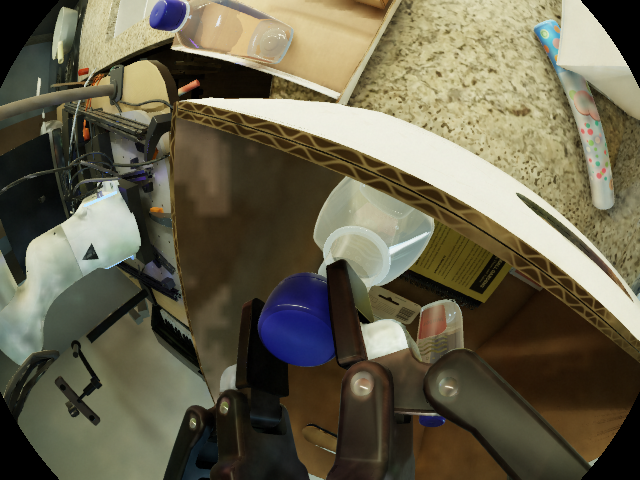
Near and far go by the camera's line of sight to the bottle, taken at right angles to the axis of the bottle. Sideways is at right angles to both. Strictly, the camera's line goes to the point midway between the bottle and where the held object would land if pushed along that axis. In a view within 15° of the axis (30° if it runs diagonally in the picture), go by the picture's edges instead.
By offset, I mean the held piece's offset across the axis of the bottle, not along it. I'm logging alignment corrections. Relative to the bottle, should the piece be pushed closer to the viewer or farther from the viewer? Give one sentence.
It should be pushed closer to the viewer.
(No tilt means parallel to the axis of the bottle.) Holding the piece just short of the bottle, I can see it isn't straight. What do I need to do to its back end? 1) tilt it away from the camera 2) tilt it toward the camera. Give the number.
1
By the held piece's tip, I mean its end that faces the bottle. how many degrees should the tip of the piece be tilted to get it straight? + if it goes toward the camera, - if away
+14°
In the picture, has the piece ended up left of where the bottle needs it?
Yes
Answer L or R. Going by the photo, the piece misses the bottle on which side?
L
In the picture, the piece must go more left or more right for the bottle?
More right
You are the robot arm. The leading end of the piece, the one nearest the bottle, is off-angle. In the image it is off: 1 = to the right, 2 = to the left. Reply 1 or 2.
2
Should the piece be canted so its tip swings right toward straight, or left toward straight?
Right
